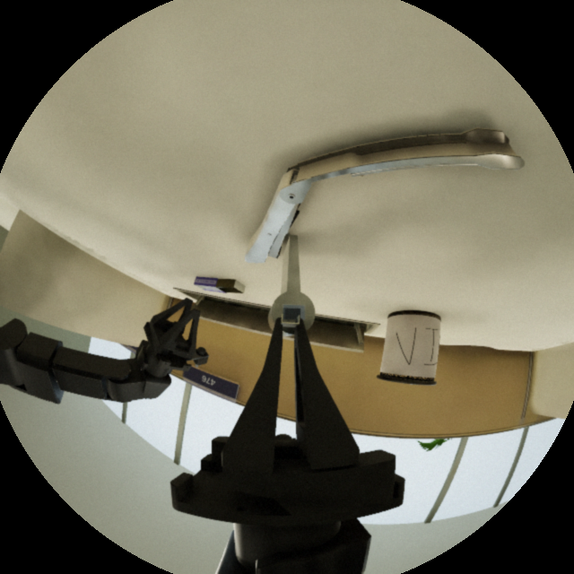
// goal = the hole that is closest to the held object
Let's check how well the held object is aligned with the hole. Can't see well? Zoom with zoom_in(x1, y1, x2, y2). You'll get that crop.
zoom_in(240, 260, 340, 360)
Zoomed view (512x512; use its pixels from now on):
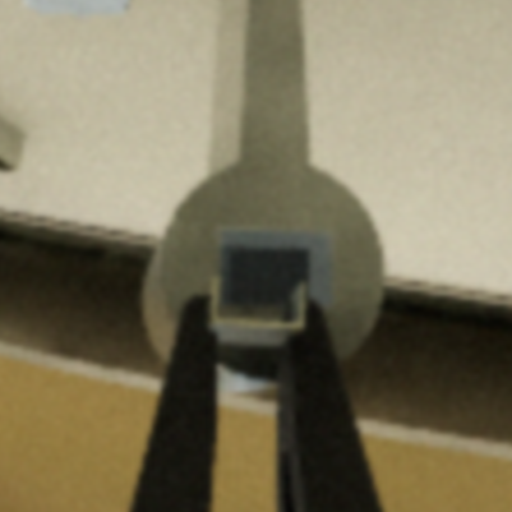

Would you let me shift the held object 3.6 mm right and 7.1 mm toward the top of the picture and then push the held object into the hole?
No. Swing the held object's back end 6.3 deg right, pivoting on its leading end. Turn it 2.9 deg counterclockwise, as seen from its back end. Then make that move, and guide it straight in.

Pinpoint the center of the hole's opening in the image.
x=275, y=268

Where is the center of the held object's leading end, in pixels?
x=246, y=325

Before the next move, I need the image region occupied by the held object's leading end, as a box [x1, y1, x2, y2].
[208, 304, 285, 346]

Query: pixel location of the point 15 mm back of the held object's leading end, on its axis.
x=253, y=313

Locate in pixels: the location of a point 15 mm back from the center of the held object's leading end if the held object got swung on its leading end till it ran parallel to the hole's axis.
x=269, y=312

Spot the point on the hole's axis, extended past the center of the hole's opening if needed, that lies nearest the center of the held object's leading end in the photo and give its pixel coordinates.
x=276, y=267

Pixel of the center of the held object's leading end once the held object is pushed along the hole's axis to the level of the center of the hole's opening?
x=246, y=325

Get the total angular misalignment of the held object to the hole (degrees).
6.3
